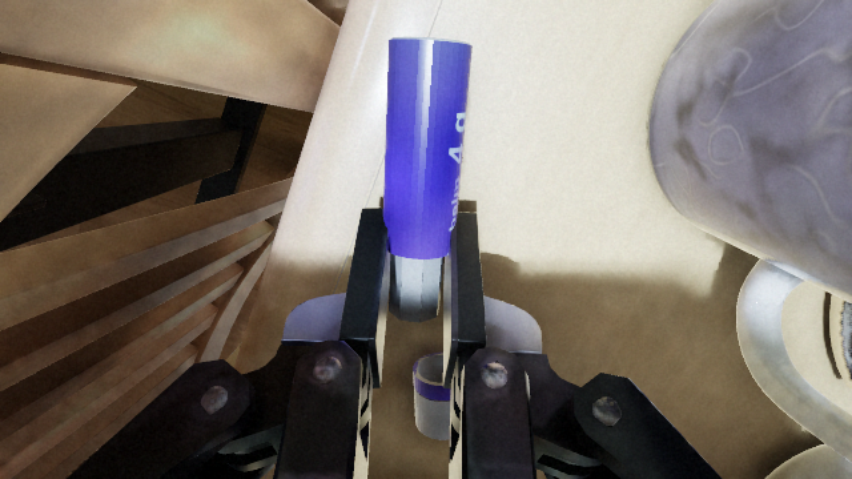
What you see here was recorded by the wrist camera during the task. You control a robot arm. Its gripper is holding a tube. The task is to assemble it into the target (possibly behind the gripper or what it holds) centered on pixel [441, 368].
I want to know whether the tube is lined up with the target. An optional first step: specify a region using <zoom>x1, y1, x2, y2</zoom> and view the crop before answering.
<zoom>250, 39, 690, 479</zoom>
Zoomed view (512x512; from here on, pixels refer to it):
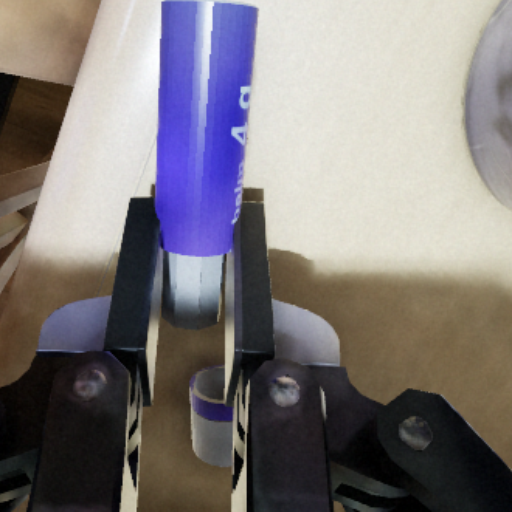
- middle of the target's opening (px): (222, 383)
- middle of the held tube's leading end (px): (191, 314)
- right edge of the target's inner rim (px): (251, 382)
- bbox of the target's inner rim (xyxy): [194, 367, 251, 400]
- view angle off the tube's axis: 61°
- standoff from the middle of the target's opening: 27.2 mm
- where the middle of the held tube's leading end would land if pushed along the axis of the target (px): (194, 415)

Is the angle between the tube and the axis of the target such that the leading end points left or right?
left

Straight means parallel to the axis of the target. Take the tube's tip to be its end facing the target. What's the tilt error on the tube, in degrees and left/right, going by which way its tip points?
5° left

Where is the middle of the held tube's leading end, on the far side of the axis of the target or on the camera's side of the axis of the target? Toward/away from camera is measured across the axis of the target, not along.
camera's side

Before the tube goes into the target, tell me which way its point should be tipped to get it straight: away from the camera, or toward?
Toward

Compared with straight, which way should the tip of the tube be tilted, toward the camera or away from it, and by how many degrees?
Toward the camera, 2°
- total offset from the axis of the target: 15.4 mm
